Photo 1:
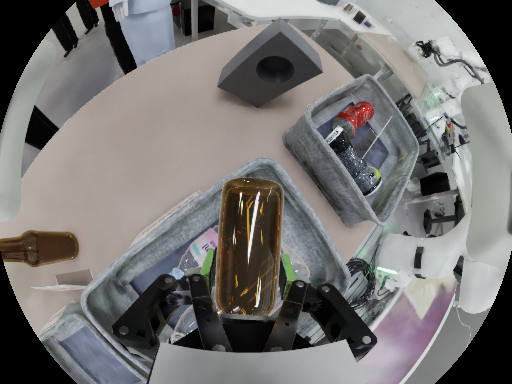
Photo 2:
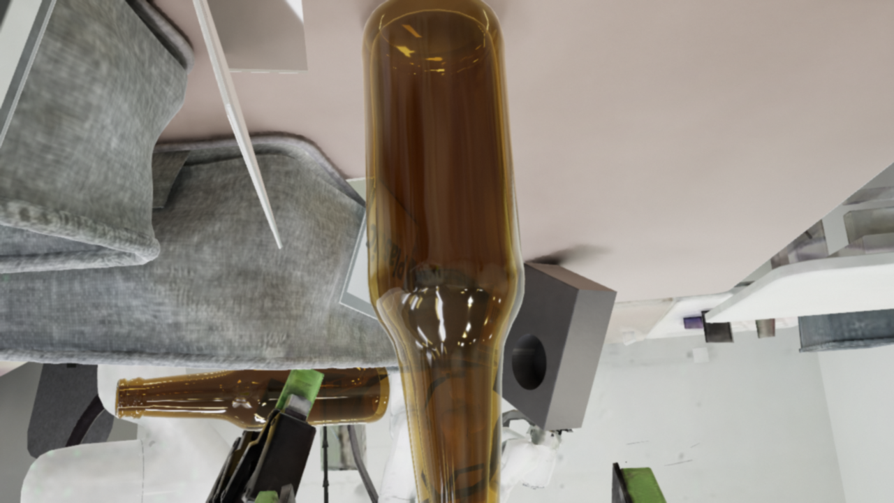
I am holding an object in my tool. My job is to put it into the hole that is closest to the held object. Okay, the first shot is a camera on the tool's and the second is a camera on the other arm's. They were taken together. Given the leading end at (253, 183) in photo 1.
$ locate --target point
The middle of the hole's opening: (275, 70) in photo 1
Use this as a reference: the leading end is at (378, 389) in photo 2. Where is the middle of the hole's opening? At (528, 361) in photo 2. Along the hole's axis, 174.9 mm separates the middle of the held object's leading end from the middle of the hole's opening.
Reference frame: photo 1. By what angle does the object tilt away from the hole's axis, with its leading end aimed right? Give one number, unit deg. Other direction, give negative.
-1

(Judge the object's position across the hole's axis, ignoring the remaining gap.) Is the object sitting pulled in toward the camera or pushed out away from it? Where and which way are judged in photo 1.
Pulled in toward the camera, 26.0 mm.

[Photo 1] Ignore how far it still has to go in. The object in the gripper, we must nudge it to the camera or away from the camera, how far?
Away from the camera, 26.0 mm.
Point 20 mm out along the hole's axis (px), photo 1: (274, 79)
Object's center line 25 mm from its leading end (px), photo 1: (251, 212)
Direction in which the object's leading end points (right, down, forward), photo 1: [0.07, -0.98, 0.19]
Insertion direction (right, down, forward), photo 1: [0.08, -0.98, 0.20]
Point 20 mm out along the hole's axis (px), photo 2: (512, 362)
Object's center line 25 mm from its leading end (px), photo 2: (349, 390)
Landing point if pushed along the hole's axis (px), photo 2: (544, 383)
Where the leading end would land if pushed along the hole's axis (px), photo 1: (264, 56)

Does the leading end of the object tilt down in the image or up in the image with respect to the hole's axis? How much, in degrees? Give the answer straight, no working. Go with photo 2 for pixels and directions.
0°
